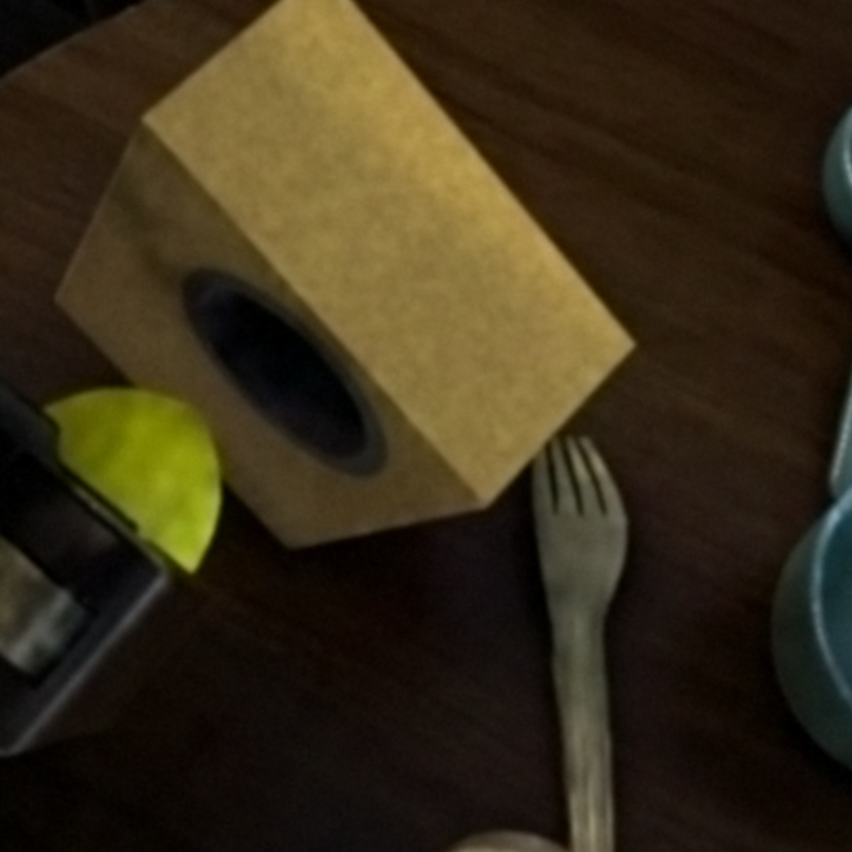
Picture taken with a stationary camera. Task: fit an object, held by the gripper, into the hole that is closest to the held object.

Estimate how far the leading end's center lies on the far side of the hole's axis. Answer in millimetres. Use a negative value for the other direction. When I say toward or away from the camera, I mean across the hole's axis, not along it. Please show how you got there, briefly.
Leading end at [196, 412], hole at [281, 377]
Gap along the axis ≈ 20.8 mm
Pushed straight in, it lands at [264, 347]
Its miss has a component of 7.6 px toward the camera
Scale that way ≈ 1.69 px/mm
Offset = 7.6 / 1.69 = 4.5 mm
Answer: -4.5
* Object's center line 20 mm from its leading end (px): [129, 478]
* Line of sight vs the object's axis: 74°
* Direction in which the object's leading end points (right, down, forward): [0.66, -0.71, 0.26]
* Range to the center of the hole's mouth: 26.5 cm
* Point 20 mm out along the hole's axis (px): [218, 438]
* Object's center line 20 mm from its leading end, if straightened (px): [128, 477]
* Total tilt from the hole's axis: 1°
